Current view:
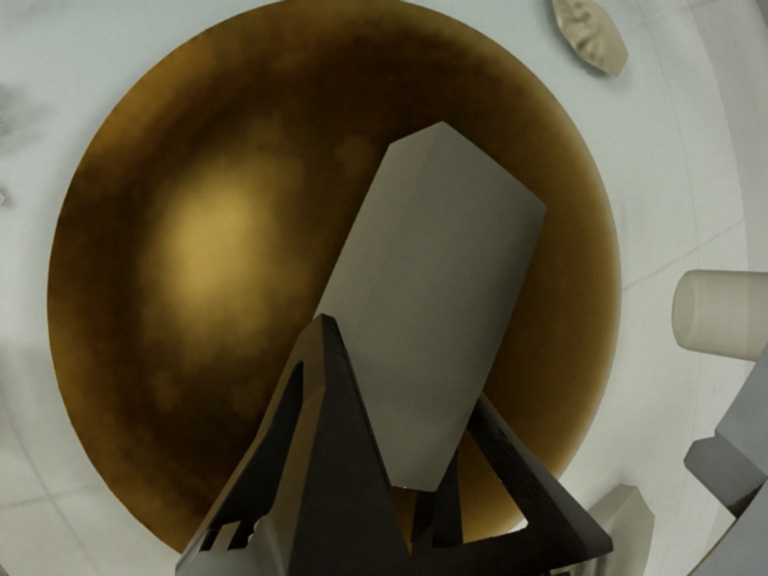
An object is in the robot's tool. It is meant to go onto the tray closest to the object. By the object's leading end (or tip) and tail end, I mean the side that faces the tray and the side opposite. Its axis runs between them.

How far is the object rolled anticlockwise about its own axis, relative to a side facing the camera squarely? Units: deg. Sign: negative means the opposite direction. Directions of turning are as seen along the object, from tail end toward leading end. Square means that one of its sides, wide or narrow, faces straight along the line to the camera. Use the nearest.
-11
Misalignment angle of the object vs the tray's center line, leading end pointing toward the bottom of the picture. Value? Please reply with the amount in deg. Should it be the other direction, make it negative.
0
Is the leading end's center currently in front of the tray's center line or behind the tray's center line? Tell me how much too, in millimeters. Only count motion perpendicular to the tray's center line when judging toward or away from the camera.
1.5 mm in front
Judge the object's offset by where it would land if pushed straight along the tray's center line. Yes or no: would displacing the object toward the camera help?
No
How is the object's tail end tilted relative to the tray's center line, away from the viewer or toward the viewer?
away
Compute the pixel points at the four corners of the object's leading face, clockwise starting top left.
(392, 137), (490, 211), (390, 454), (264, 422)
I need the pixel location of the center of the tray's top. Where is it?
(385, 316)
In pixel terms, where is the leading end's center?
(391, 304)
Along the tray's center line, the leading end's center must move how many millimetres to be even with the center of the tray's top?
5.7 mm
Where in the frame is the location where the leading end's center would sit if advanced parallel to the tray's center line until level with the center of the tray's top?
(385, 302)
